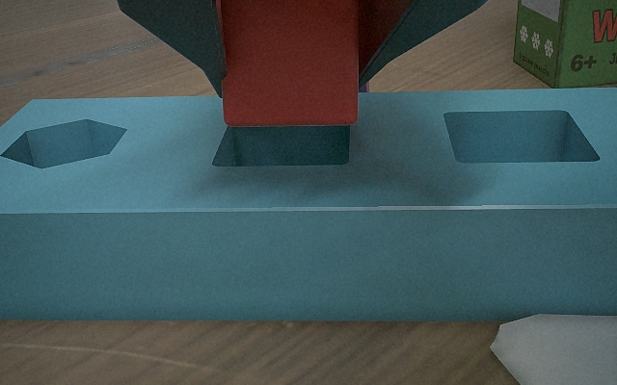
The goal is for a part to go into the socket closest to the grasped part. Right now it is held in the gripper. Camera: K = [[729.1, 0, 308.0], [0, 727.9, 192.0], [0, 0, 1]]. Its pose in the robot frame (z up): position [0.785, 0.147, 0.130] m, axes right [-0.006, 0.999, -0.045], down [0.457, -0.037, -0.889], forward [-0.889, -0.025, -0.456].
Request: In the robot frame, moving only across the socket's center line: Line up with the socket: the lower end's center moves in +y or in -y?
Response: -y
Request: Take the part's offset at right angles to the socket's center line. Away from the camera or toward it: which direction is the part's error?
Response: Away from the camera.
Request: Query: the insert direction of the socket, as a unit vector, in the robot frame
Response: [0.00, 0.00, -1.00]
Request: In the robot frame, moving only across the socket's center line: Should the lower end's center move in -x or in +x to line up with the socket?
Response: +x
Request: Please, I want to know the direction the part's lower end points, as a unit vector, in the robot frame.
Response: [0.14, -0.02, -0.99]
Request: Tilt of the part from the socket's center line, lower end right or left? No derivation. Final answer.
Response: Left
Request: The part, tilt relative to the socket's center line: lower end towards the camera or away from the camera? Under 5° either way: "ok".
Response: Towards
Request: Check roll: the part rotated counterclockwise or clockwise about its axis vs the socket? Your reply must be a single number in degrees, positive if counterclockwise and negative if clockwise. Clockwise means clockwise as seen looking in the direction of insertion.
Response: +2
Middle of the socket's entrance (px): (285, 138)
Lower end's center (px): (293, 112)
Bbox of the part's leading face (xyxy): [223, 99, 357, 128]
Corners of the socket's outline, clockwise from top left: (231, 116), (350, 113), (348, 164), (210, 166)
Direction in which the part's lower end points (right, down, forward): [0.02, 0.95, 0.32]
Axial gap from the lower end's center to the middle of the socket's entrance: 6.4 mm
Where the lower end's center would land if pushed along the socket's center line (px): (294, 130)
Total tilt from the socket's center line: 8°
